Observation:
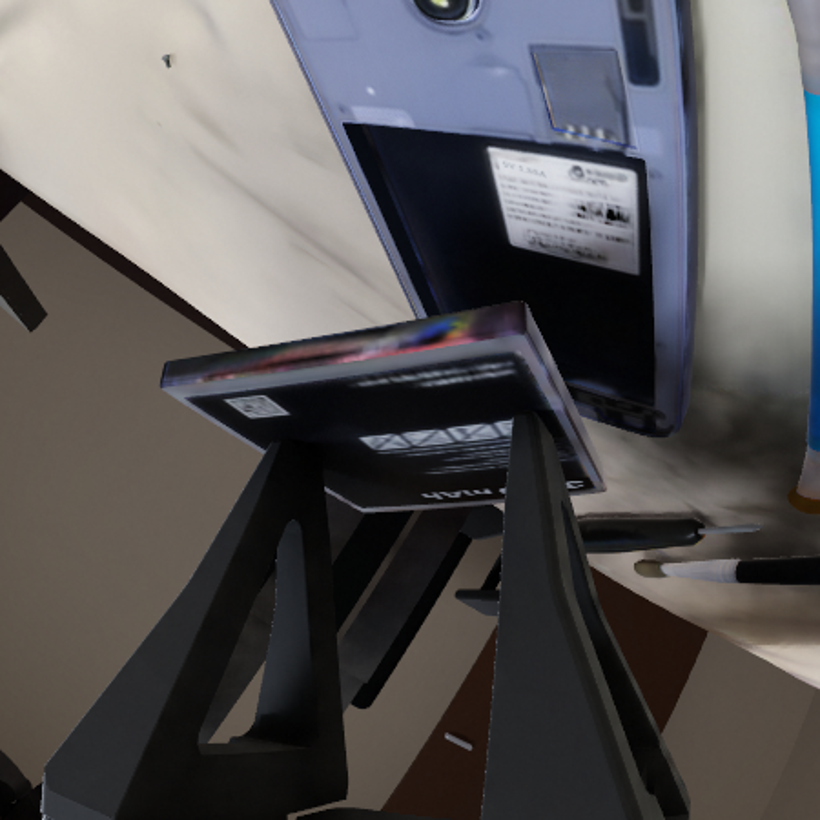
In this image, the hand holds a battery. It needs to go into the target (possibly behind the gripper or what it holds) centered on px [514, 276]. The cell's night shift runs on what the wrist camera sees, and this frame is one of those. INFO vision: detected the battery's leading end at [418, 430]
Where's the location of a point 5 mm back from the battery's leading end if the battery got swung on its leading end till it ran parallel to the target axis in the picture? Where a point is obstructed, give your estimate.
[405, 451]
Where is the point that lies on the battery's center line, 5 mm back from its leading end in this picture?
[417, 454]
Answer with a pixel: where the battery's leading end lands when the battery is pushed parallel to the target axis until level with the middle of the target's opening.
[514, 271]
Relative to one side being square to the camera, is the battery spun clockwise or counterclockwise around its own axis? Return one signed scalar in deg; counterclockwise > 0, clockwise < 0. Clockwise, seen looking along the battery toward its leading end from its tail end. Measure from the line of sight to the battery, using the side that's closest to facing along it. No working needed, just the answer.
23
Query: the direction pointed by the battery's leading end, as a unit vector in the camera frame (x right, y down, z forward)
[0.06, -0.82, 0.57]
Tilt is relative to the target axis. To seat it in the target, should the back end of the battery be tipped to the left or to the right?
left
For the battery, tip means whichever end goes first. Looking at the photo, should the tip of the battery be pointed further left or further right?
It should be pointed further right.
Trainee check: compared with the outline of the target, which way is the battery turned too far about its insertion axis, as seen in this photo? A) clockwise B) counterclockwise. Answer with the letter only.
B
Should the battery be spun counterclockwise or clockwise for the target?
Clockwise
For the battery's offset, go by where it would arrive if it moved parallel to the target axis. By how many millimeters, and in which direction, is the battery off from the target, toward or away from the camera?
2 mm toward the camera
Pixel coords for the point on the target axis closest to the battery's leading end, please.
[419, 434]
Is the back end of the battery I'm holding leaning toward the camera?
Yes.
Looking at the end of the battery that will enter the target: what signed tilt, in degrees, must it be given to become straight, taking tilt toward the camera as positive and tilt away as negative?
6°
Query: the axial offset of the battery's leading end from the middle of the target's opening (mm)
43 mm
